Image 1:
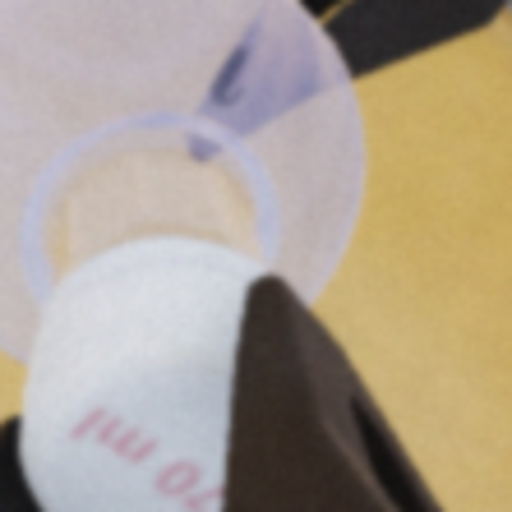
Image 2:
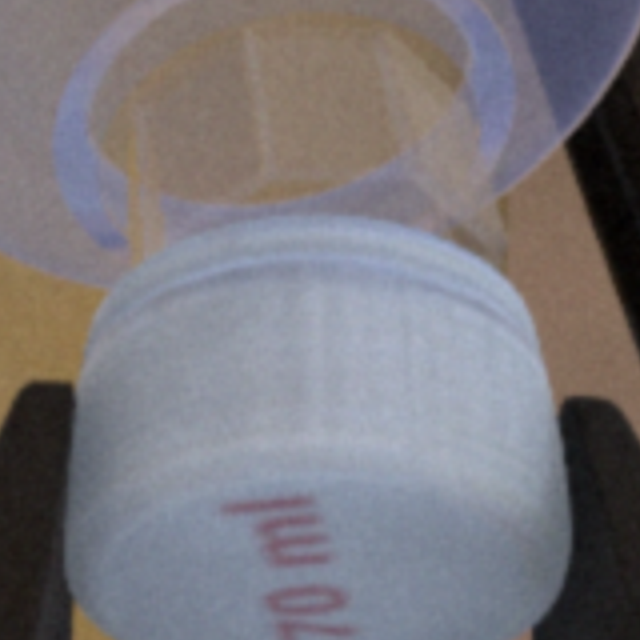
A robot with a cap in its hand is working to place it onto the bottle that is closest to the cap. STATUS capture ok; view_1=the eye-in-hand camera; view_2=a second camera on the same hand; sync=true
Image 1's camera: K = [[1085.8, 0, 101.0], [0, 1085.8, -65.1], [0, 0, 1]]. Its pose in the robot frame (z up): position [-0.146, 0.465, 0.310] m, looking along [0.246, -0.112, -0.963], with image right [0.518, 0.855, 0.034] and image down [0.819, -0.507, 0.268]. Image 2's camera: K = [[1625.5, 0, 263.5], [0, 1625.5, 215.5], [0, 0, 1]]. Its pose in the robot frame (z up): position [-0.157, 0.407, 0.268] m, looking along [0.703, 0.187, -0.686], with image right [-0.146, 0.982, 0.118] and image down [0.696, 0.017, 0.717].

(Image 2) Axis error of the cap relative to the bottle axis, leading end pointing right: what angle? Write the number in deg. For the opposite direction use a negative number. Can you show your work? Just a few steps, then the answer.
Leading end at (311, 355)
10 mm back along its center line: (313, 476)
If it were straight, that would be at (331, 471)
The difference has a component of 19.0 px left
At about 14.86 px/mm, that's 19.0 / 14.86 = 1.3 mm
Its rear end leans asin(1.3 / 10) = 7° that way, so its leading end points right
Answer: 7
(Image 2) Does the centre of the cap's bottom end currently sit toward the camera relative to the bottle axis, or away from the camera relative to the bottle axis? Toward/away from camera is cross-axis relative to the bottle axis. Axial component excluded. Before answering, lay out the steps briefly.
Image 2: leading end at (311, 355), bottle at (319, 296)
Image 1: leading end at (169, 342), bottle at (162, 307)
Let g be the gap along the axis, d the offset away from image 2's camera, and s the offset to the right in image 2
s ≈ -1.4 mm
In image 2 it looks 4.1 mm out along the axis: 0.76 g + 0.65 d = 4.1
In image 1 it looks 0.2 mm across the axis (right is positive): 0.64 d + 0.77 s = 0.2
Solving: g = 3.7 mm, d = 2.0 mm
Answer: away
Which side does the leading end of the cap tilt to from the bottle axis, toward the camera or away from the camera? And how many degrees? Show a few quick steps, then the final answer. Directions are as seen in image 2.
Leading end at (311, 355)
10 mm back along its center line: (313, 476)
If it were straight, that would be at (331, 471)
The difference has a component of 2.8 px away from the camera
At about 8.45 px/mm, that's 2.8 / 8.45 = 0.3 mm
Its rear end leans asin(0.3 / 10) = 2° that way, so its leading end points toward the camera
Answer: toward, 2°
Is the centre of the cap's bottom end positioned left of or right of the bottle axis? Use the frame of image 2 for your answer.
left
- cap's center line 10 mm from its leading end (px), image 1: (172, 406)
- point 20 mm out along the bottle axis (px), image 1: (178, 419)
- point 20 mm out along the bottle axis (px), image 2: (364, 532)
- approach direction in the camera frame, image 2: [-0.12, -0.72, 0.69]
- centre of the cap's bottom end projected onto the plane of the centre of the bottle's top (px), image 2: (304, 317)
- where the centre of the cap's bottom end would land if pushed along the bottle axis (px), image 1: (166, 323)
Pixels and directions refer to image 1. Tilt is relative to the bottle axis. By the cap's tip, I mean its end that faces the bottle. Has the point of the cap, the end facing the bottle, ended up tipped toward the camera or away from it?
Toward the camera
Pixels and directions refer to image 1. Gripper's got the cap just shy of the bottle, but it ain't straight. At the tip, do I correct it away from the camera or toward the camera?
Away
